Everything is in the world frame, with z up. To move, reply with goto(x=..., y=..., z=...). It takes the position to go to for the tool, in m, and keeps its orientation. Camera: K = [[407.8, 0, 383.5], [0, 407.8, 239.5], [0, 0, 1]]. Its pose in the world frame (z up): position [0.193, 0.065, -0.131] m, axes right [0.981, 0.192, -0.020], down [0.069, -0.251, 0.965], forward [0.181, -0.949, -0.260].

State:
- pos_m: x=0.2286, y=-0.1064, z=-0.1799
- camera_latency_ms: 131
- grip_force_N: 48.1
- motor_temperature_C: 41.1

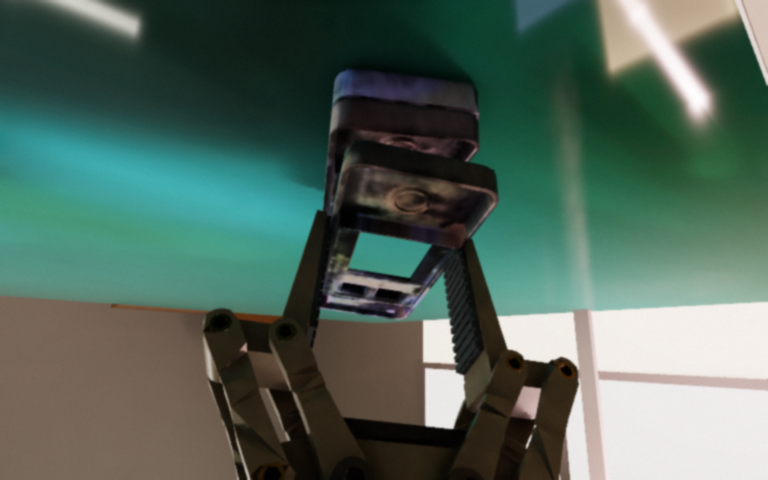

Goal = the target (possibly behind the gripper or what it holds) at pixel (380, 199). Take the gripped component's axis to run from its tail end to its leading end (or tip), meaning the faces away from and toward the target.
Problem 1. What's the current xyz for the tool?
x=0.2286, y=-0.1064, z=-0.1799
